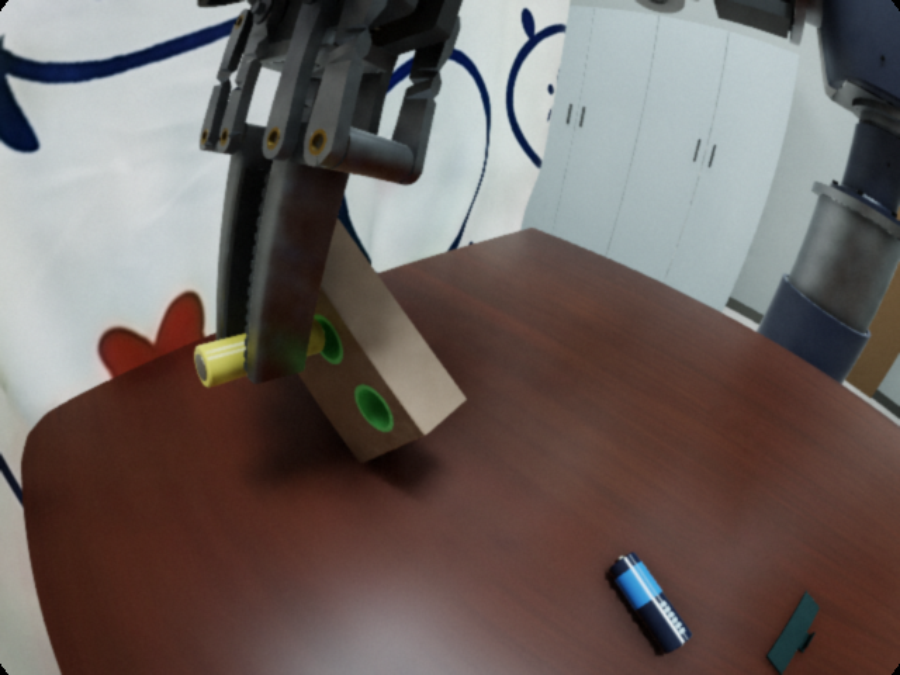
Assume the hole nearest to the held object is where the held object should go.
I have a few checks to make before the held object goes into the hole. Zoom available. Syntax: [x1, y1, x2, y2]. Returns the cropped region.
[200, 260, 360, 420]
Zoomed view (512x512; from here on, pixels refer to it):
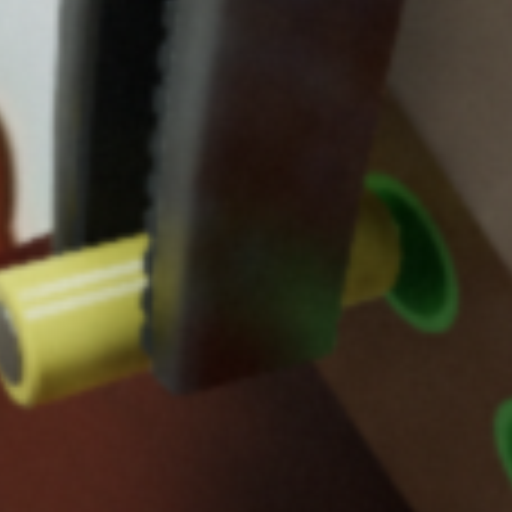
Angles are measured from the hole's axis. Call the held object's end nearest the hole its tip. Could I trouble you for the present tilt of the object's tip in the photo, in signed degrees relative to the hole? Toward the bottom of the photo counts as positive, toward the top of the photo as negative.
+9.2°
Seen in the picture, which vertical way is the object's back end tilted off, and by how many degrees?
Up, 9.2°
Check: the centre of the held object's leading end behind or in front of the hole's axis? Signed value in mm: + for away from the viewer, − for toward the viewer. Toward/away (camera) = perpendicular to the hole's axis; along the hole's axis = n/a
0.8
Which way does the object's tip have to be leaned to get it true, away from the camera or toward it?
Toward
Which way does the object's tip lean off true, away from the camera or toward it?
Away
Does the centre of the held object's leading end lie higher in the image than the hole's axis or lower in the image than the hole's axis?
higher
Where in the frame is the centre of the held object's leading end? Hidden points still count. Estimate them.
(377, 236)
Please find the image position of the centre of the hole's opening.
(402, 254)
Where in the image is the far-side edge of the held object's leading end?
(350, 249)
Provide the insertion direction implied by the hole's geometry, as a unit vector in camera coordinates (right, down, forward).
[0.60, -0.40, 0.70]
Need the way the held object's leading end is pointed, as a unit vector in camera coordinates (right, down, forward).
[0.55, -0.22, 0.81]
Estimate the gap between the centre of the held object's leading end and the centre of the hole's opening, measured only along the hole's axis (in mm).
1.7 mm
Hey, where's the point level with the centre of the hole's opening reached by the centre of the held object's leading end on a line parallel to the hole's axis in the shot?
(388, 231)
